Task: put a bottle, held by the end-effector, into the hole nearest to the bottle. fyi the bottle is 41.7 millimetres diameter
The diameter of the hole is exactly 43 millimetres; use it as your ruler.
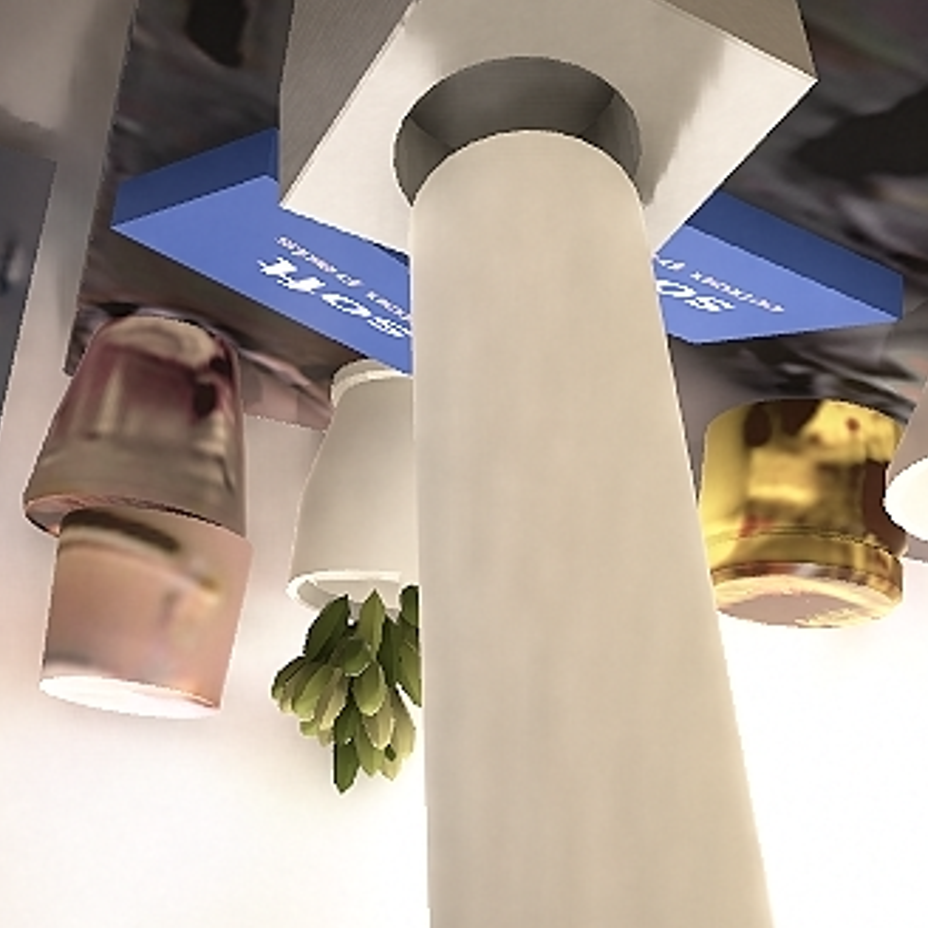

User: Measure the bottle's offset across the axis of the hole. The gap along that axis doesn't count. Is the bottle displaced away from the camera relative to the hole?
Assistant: Yes
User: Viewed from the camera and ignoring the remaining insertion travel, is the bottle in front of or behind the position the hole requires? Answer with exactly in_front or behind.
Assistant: behind
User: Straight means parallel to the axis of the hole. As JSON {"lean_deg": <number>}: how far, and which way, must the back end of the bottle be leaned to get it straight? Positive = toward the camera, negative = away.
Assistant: {"lean_deg": -8}
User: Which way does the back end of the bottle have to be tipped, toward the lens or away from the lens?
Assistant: Away from the lens
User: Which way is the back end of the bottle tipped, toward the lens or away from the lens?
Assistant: Toward the lens
